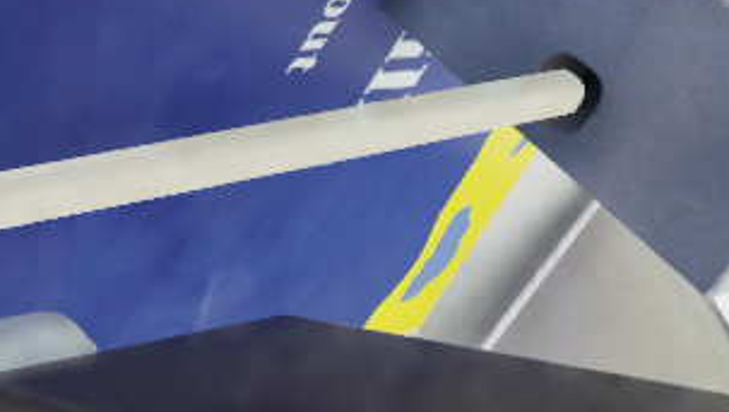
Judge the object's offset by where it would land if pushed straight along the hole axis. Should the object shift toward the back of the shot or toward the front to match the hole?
Toward the back
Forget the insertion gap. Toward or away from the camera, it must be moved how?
Away from the camera
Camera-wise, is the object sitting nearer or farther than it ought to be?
nearer
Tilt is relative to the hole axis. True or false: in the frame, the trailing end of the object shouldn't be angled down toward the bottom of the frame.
True
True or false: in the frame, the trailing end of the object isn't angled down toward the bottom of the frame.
False
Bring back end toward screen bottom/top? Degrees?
Toward screen top, 3°
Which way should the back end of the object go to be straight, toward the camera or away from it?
Toward the camera, by 10°.
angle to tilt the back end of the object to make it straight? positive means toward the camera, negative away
+10°
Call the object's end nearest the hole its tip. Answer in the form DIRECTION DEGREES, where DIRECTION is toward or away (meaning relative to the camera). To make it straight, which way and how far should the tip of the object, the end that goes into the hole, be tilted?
away 10
